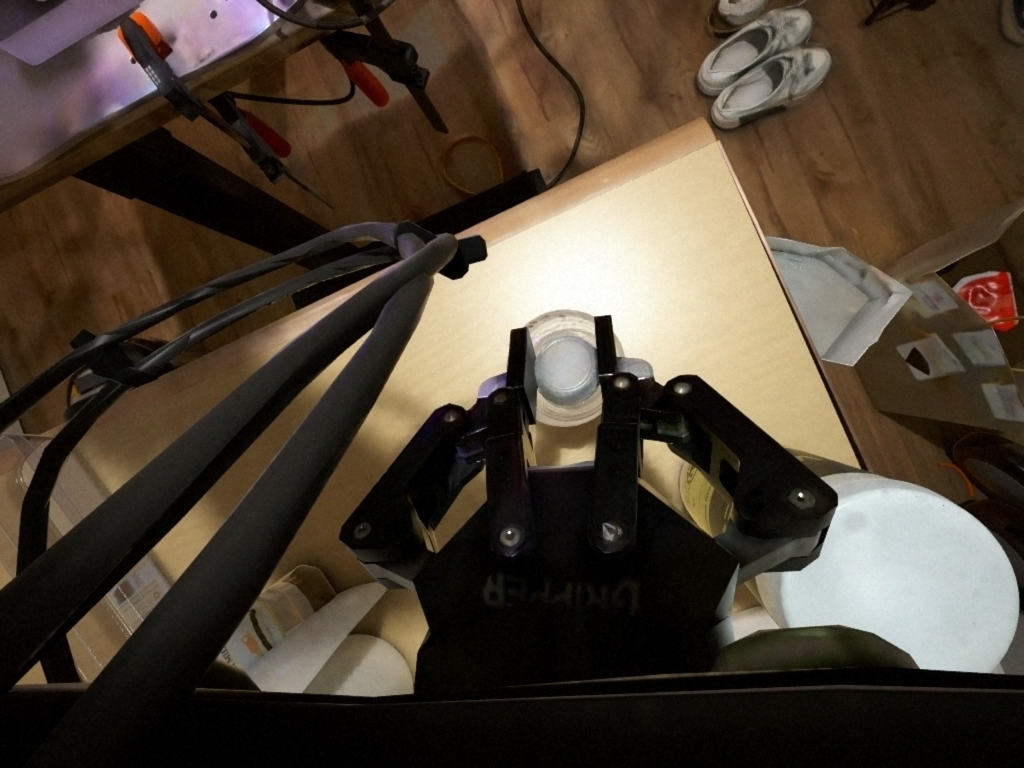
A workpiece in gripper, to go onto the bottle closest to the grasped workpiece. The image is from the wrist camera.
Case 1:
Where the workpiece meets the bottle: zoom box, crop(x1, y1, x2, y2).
crop(500, 310, 620, 430)
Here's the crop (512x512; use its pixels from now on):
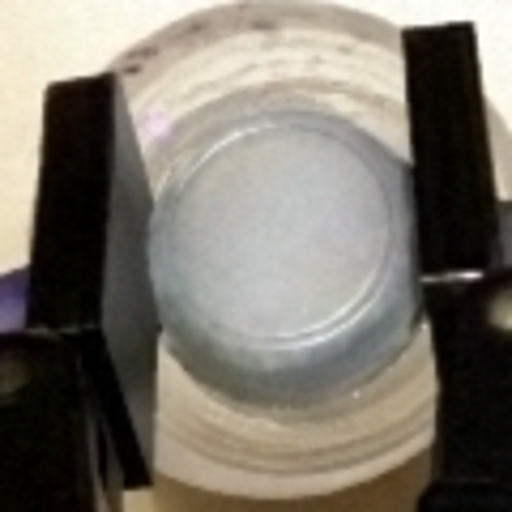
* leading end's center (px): (292, 265)
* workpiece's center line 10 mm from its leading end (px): (279, 237)
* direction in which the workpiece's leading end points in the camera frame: [0.23, 0.25, 0.94]
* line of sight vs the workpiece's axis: 17 deg

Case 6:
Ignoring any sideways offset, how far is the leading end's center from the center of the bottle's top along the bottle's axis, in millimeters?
Unclear when looking along the axis: about 0 to 18 mm. A side view would settle it.
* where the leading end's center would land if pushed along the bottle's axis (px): (294, 266)
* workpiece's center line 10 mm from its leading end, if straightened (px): (289, 264)

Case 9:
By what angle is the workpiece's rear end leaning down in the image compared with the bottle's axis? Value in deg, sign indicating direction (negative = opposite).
-15

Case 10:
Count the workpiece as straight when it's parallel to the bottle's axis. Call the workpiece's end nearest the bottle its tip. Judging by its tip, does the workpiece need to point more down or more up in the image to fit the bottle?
up

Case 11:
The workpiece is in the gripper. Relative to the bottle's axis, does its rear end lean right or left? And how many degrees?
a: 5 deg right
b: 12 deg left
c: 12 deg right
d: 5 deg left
d

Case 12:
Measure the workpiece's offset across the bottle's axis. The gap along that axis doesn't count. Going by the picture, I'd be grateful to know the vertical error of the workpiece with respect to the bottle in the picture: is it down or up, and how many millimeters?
Down, 3.4 mm

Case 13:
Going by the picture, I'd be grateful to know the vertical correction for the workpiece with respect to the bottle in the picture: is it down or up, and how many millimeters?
Up, 3.4 mm

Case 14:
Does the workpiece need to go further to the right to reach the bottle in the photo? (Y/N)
N
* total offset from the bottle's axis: 5.5 mm
